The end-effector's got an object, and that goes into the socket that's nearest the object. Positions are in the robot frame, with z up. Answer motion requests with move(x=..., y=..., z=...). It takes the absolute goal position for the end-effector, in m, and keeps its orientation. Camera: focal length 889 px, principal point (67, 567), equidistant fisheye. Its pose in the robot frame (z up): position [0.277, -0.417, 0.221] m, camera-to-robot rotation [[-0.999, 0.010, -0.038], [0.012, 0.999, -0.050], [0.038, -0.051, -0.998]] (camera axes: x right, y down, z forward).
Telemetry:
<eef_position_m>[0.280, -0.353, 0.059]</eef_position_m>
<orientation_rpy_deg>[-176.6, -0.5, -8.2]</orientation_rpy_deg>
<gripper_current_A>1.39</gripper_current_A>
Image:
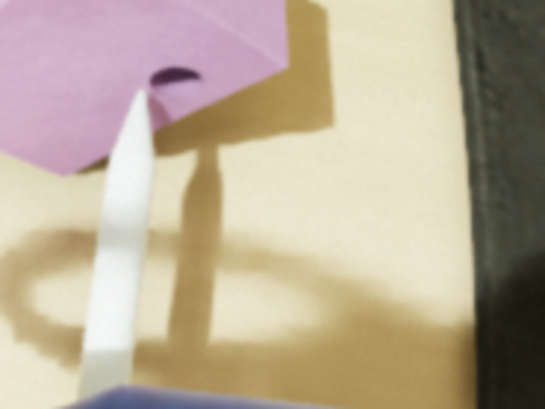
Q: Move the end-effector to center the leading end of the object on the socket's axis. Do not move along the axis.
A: move(x=0.273, y=-0.353, z=0.061)
